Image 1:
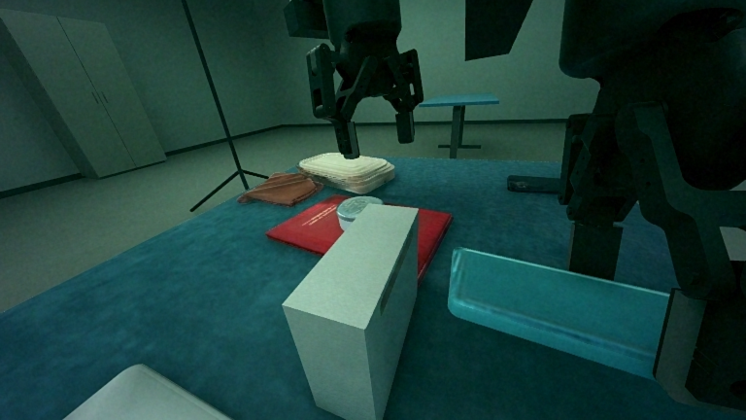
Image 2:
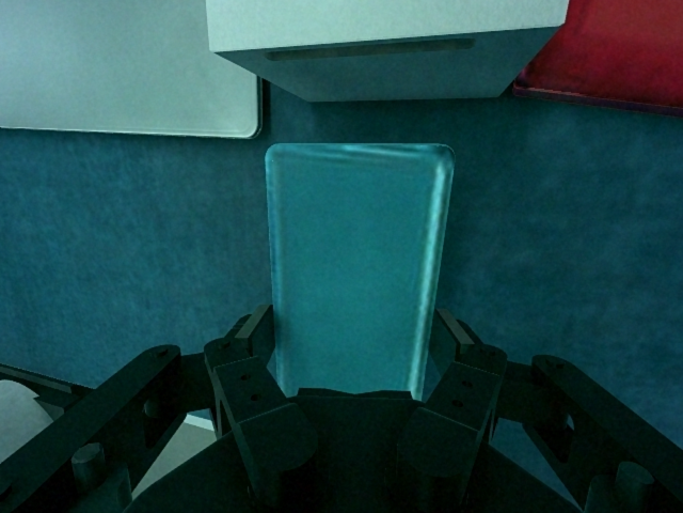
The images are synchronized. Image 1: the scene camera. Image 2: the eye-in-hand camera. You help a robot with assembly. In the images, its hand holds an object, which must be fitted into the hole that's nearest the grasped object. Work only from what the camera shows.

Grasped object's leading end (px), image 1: x=450, y=272
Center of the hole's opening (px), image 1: x=399, y=263
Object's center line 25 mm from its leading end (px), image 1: x=496, y=283
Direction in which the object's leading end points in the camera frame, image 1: [-0.94, -0.17, 0.29]
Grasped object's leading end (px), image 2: x=357, y=142
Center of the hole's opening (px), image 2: x=360, y=50
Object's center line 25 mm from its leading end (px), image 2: x=357, y=207
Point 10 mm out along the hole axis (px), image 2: x=359, y=82
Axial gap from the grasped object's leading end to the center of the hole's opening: 30.3 mm
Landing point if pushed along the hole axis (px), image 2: x=361, y=50
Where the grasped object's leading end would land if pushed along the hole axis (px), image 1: x=400, y=263
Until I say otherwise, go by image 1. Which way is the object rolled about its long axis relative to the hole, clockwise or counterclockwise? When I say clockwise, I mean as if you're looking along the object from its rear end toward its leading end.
Clockwise
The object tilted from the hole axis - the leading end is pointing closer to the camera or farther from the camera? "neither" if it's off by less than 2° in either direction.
Closer
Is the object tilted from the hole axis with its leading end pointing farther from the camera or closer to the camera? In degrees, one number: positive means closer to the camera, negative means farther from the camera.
+4
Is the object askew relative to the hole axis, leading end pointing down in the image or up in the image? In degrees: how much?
3° up
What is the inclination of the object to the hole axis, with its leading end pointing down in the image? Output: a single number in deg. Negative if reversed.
-3
